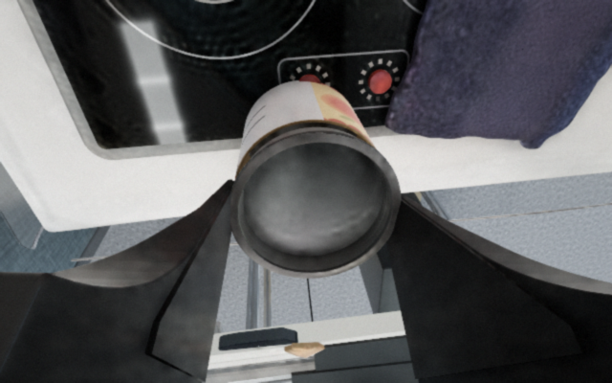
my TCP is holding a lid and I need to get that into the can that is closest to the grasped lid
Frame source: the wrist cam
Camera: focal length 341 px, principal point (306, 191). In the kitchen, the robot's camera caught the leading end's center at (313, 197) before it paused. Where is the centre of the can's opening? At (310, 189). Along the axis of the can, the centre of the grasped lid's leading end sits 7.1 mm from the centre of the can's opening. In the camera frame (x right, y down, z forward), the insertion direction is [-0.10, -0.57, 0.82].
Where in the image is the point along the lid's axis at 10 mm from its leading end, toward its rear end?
(315, 211)
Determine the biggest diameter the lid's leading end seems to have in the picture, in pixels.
149
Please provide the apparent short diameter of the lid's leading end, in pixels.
127
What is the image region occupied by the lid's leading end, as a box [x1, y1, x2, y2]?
[237, 126, 385, 255]
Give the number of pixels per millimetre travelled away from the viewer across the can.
1.9
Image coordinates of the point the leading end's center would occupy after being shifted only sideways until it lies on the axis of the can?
(312, 199)
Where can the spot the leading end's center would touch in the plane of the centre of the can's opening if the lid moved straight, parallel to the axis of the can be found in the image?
(311, 188)
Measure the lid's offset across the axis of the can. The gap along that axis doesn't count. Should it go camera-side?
No.
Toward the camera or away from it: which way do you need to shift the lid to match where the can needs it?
Away
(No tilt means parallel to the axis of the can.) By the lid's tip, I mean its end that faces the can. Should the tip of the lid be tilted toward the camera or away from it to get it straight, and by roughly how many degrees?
Toward the camera, 5°
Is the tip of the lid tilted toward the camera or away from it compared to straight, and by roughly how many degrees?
Away from the camera, 5°
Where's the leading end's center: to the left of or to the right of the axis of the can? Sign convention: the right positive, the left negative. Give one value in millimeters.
0.3
